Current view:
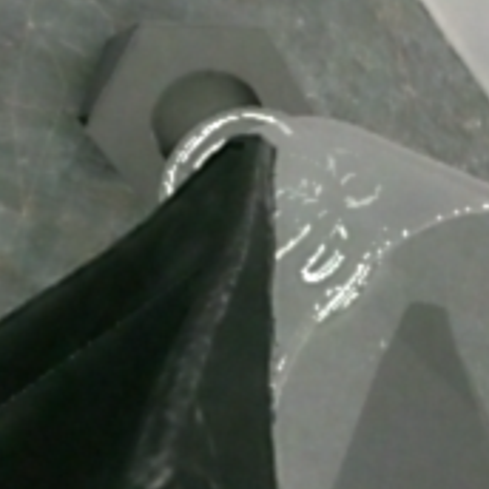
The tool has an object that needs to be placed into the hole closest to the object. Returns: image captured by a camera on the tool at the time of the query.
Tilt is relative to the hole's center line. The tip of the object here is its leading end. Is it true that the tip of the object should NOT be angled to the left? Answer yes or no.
yes

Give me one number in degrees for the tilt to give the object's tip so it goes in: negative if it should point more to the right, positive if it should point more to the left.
-6°

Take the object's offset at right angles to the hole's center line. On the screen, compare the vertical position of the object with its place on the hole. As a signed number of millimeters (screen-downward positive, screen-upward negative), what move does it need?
+5.7 mm

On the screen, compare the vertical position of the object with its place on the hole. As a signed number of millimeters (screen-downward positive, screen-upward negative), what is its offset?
-5.7 mm

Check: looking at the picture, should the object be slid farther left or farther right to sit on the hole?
Farther right

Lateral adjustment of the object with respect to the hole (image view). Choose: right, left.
Right

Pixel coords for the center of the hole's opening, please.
(210, 124)

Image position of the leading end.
(248, 188)

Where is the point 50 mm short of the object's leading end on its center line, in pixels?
(304, 245)

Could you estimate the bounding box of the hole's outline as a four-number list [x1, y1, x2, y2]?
[150, 69, 265, 177]

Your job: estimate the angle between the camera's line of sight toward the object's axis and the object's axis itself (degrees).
25°

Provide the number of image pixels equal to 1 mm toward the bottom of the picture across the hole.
1.8

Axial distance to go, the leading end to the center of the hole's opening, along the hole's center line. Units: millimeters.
Unclear from nearly end-on: about 106 to 138 mm. A side view would settle it.

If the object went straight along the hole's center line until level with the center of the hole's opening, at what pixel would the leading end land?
(203, 114)
